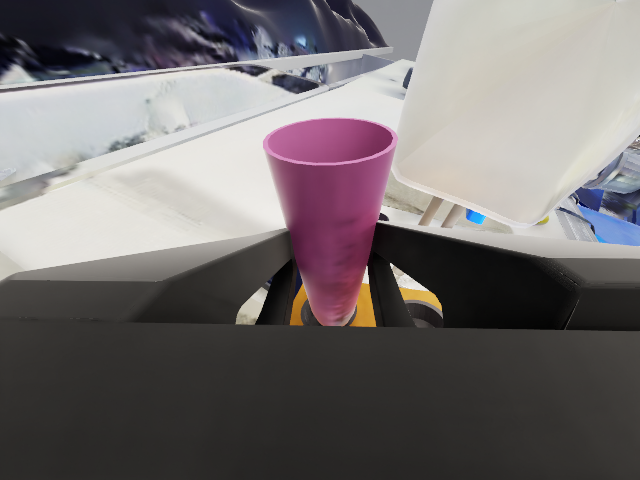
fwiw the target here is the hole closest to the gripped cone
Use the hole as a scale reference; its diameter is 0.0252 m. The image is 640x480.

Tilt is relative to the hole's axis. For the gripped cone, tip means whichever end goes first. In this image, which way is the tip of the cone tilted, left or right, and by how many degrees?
Left, 7 degrees
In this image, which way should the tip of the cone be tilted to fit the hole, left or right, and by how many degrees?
Right, 7 degrees
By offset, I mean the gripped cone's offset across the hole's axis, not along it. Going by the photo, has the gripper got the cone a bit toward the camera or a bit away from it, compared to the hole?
A bit toward the camera, 5.8 mm.
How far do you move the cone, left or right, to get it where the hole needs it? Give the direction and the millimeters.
2.0 mm left
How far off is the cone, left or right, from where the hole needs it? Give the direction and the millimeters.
2.0 mm right
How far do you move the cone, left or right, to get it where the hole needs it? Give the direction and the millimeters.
2.0 mm left
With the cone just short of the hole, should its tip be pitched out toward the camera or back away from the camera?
Out toward the camera
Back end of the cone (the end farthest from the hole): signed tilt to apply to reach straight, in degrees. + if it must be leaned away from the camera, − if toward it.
6°
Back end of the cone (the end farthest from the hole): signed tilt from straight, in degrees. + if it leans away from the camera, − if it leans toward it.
-6°
